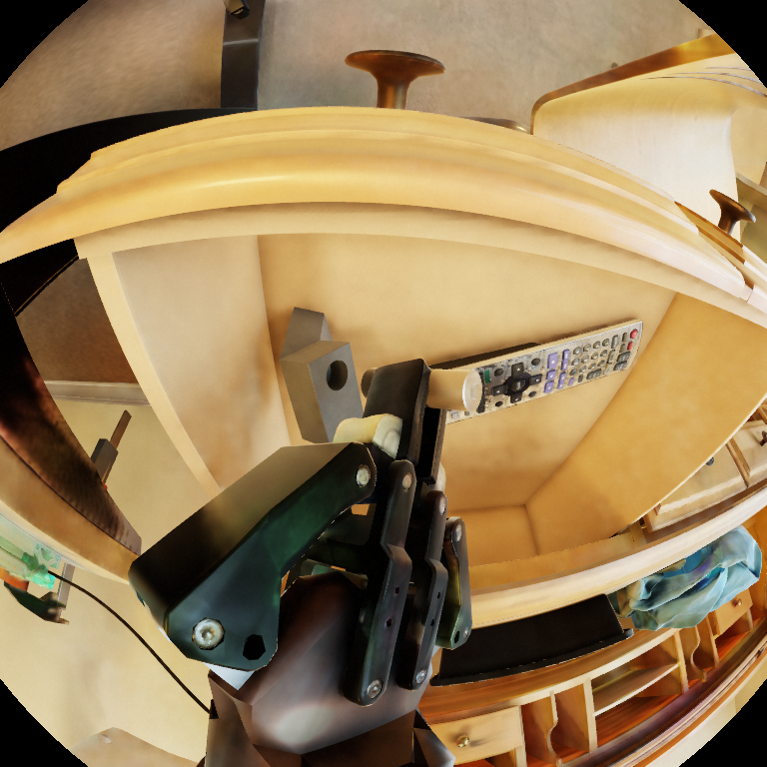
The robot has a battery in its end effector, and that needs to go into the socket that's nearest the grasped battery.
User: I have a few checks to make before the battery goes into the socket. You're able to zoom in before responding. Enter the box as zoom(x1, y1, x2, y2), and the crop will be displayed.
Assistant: zoom(250, 290, 480, 520)
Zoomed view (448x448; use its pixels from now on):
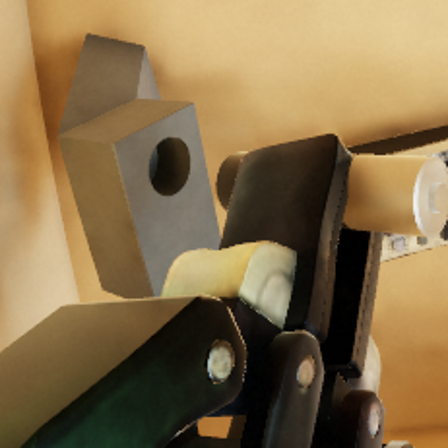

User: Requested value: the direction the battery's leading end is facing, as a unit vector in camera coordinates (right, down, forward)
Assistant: [-0.73, -0.05, 0.68]

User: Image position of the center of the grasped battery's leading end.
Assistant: [238, 184]

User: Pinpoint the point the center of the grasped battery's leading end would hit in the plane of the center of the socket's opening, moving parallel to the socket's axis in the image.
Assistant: [152, 169]

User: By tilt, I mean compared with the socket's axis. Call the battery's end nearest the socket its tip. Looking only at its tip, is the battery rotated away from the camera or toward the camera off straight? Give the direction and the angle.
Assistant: Away from the camera, 8°

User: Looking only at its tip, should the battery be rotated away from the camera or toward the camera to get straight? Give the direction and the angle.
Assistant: Toward the camera, 8°

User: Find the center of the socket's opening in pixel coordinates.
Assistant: [170, 166]

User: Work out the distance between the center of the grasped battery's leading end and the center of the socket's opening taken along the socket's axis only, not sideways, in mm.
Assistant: 27 mm

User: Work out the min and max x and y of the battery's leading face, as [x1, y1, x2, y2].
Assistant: [214, 151, 260, 216]

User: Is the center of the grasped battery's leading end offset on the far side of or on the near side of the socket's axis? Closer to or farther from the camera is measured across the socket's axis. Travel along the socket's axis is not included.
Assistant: near side

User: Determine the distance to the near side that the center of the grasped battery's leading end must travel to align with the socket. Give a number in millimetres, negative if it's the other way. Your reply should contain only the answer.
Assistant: -6

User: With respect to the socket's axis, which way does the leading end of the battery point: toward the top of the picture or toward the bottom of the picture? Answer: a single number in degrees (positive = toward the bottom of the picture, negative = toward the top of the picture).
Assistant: 4

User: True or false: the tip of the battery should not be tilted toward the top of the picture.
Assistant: False

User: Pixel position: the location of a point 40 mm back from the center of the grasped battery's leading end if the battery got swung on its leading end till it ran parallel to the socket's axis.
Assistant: [407, 211]
